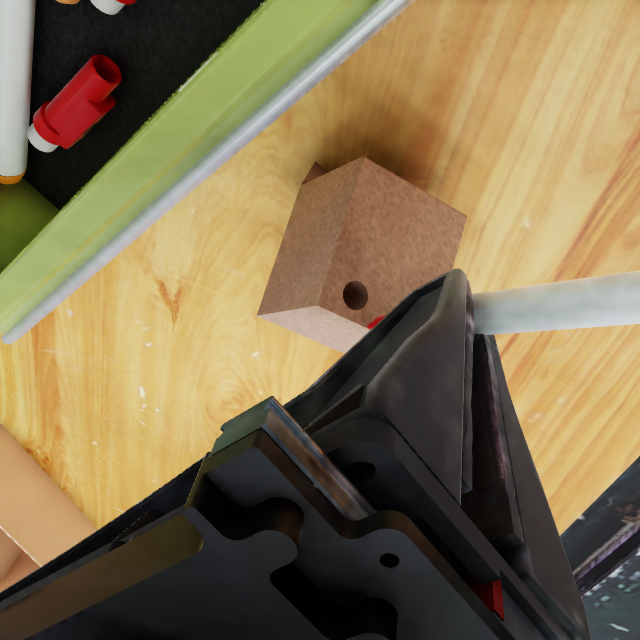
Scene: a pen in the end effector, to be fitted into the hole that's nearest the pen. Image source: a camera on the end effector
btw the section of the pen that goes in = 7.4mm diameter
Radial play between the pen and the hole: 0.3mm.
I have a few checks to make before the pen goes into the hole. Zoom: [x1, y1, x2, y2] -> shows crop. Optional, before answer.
[280, 260, 440, 420]
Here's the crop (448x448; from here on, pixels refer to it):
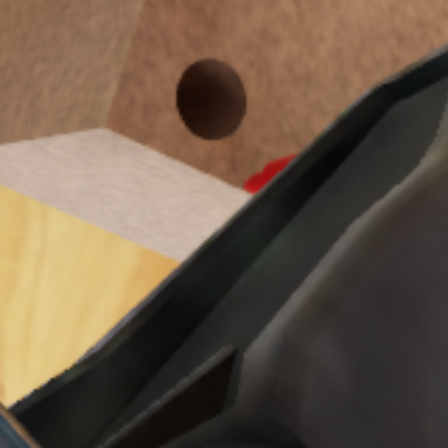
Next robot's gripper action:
Swing the pen's tail end 4 degrees closer to the camera, pivoting on its leading end. Shift the pen 9 mm up in the image and 2 mm closer to the camera. Then guide it straight in.
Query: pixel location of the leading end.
[247, 185]
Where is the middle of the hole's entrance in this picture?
[211, 99]
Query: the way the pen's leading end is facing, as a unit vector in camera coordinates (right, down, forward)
[-0.54, 0.07, 0.84]
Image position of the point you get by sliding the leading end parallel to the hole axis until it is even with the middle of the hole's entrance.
[237, 186]
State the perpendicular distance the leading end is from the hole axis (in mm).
9 mm
